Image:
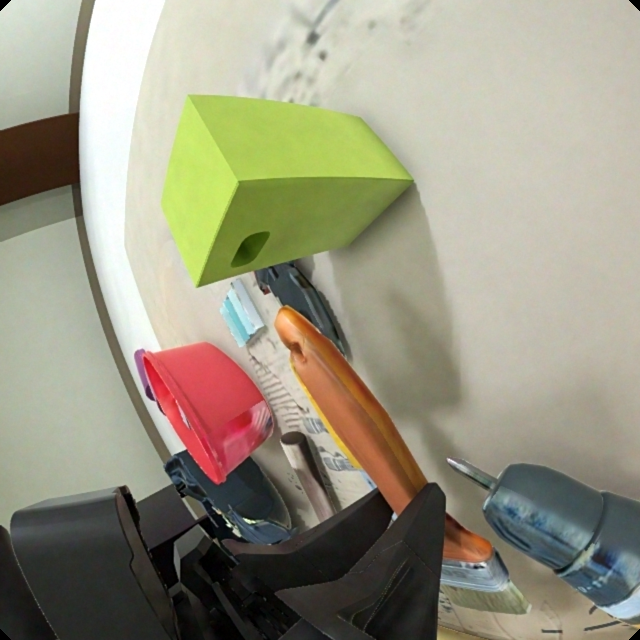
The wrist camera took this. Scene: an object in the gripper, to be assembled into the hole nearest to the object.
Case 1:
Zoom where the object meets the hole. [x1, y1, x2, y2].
[150, 170, 510, 530]
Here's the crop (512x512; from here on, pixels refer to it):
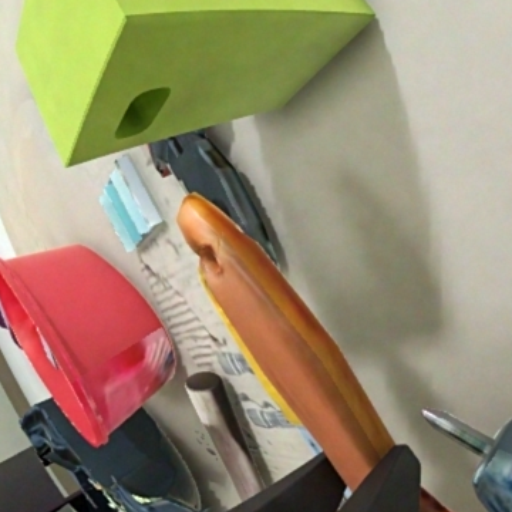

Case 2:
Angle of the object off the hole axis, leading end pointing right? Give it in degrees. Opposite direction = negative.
-4

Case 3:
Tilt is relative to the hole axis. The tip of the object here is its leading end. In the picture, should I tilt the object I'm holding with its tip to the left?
No

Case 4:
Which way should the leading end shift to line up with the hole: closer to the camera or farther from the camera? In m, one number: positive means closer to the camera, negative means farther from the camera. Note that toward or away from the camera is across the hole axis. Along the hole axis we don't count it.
0.006

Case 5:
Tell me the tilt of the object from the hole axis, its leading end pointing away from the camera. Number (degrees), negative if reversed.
-3

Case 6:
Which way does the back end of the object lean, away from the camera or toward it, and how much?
Away from the camera, 3 degrees.
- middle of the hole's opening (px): [141, 114]
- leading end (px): [186, 196]
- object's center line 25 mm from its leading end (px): [237, 274]
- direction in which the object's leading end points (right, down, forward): [-0.55, -0.83, 0.06]
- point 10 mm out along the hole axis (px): [157, 144]

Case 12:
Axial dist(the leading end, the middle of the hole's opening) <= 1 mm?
no
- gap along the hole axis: 0.025 m
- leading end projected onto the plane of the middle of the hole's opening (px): [145, 122]
